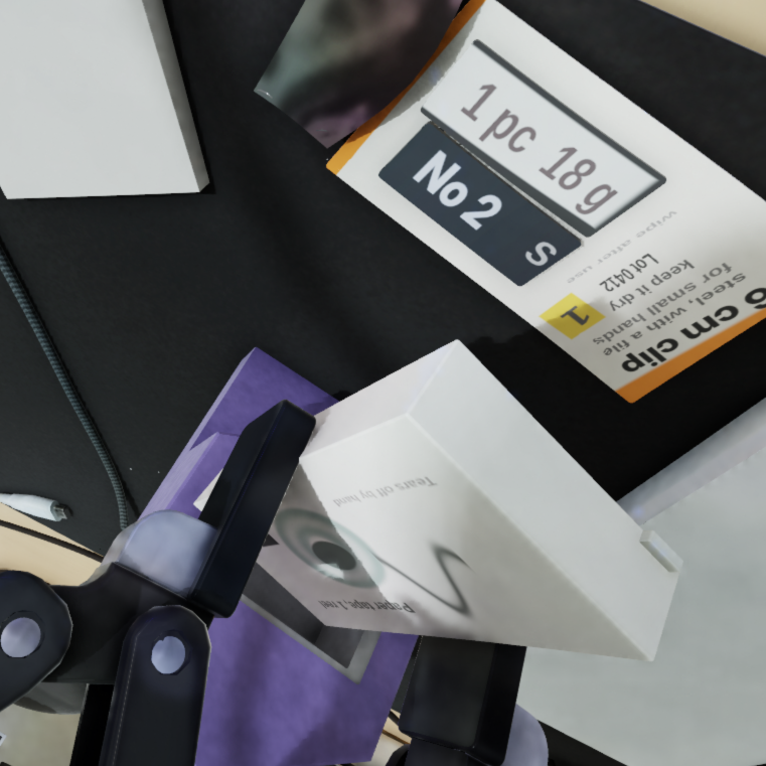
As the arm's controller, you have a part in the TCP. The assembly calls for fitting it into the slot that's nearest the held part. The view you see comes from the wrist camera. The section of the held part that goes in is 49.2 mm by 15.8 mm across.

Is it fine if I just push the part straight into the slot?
Not yet. Turn the part 6° anticlockwise, as seen from its back end. Shift the part 13.1 mm toward the bottom of the picture and 7.5 mm further from the camera. Then push it straight in.
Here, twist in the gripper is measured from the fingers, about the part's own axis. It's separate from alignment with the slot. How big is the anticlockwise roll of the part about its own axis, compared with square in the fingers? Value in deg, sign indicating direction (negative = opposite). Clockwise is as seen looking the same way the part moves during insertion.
-12
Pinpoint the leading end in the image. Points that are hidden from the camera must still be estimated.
x=276, y=542
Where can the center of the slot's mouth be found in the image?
x=292, y=591
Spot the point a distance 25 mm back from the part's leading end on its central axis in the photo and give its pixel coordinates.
x=320, y=535
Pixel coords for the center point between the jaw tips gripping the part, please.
x=395, y=480
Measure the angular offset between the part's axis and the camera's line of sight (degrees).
25°
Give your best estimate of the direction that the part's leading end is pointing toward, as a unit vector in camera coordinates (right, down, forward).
[-0.41, 0.30, 0.86]
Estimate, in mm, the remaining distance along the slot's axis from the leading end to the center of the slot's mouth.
8.0 mm
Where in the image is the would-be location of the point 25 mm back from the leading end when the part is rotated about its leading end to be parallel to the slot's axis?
x=322, y=534
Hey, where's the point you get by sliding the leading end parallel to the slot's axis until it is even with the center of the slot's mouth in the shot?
x=264, y=544
